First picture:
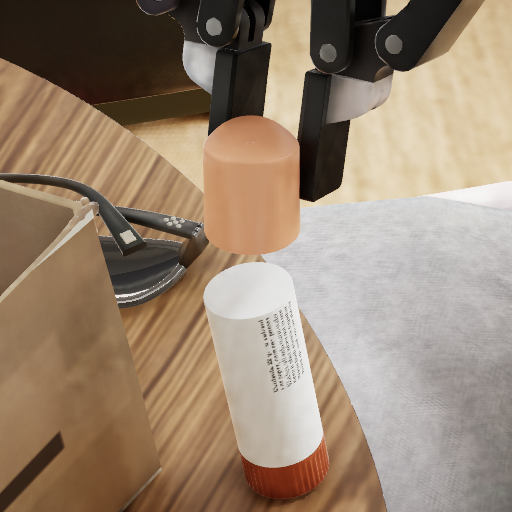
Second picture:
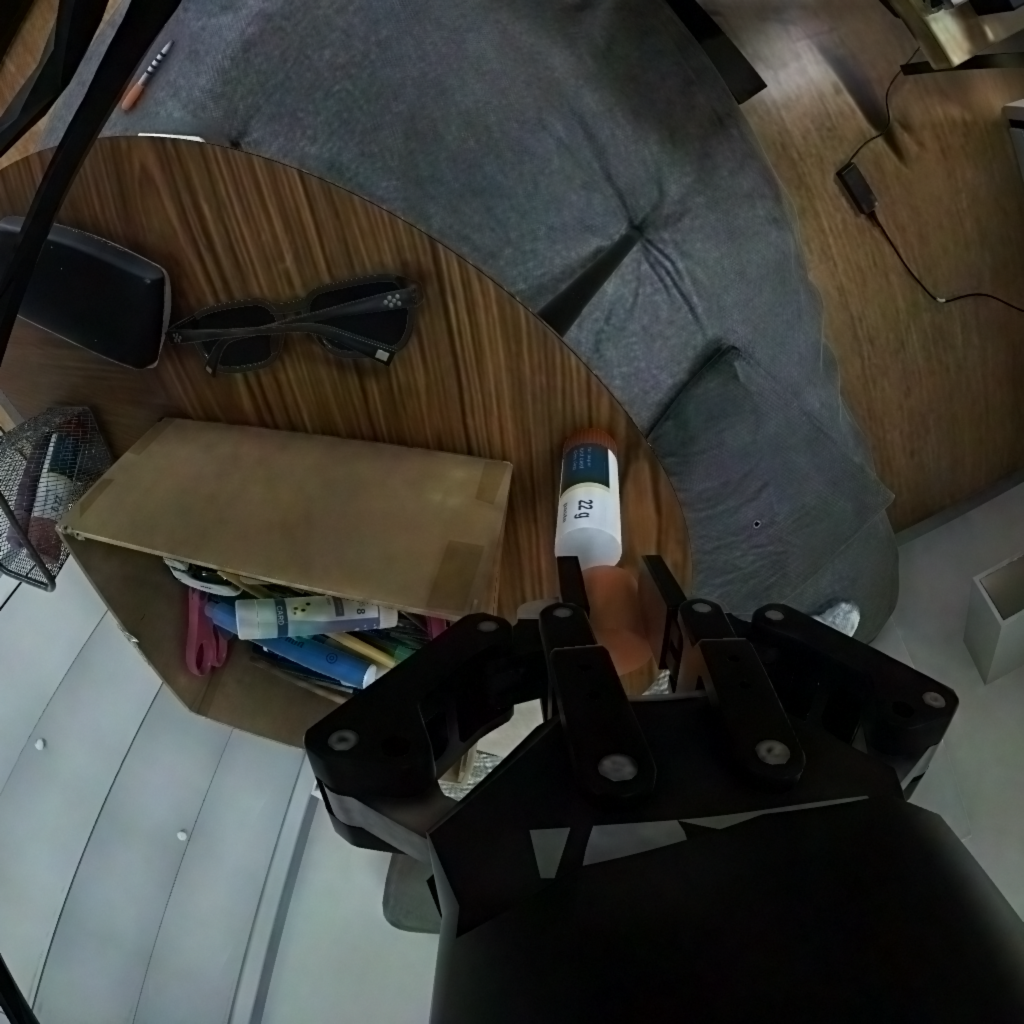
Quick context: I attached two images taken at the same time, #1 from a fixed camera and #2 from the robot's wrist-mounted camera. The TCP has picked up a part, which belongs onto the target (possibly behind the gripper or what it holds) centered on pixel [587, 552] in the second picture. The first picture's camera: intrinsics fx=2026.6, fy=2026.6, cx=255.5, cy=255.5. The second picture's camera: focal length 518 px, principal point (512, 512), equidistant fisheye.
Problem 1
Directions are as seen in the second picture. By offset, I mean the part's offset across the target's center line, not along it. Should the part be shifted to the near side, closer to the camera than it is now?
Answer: No

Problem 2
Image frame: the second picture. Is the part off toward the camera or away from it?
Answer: toward

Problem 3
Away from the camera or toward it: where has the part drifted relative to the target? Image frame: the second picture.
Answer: Toward it

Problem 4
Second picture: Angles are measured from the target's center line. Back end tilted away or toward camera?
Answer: toward

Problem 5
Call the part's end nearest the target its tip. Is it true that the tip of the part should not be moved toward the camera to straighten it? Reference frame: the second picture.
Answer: No

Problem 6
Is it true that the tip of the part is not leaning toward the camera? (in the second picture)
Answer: Yes

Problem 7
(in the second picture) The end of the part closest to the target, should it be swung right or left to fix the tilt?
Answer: It should be swung right.

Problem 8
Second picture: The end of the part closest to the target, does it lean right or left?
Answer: It leans left.

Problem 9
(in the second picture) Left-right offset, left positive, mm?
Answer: -5 mm
